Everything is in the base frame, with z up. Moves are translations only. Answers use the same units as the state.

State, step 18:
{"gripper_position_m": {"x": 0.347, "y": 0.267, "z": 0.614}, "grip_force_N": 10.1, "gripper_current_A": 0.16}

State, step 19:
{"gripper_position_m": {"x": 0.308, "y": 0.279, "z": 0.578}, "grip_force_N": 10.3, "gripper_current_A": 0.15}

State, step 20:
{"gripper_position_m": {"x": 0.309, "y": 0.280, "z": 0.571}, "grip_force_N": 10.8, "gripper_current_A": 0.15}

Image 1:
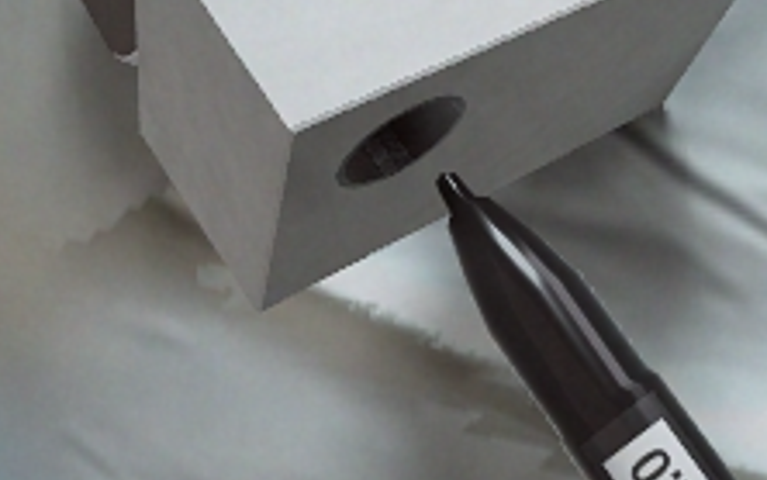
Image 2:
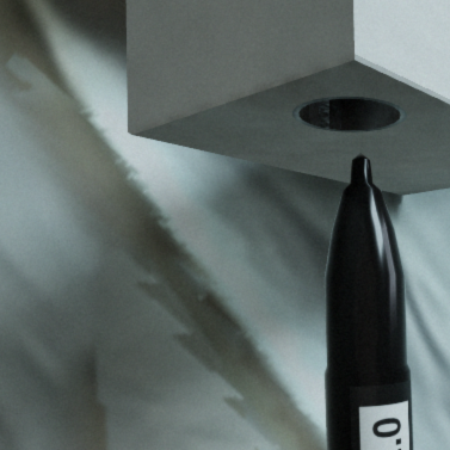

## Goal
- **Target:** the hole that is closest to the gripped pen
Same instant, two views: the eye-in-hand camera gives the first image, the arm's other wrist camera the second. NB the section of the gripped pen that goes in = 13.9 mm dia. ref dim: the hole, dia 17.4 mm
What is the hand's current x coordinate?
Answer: 0.309
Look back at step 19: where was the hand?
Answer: {"x": 0.308, "y": 0.279, "z": 0.578}
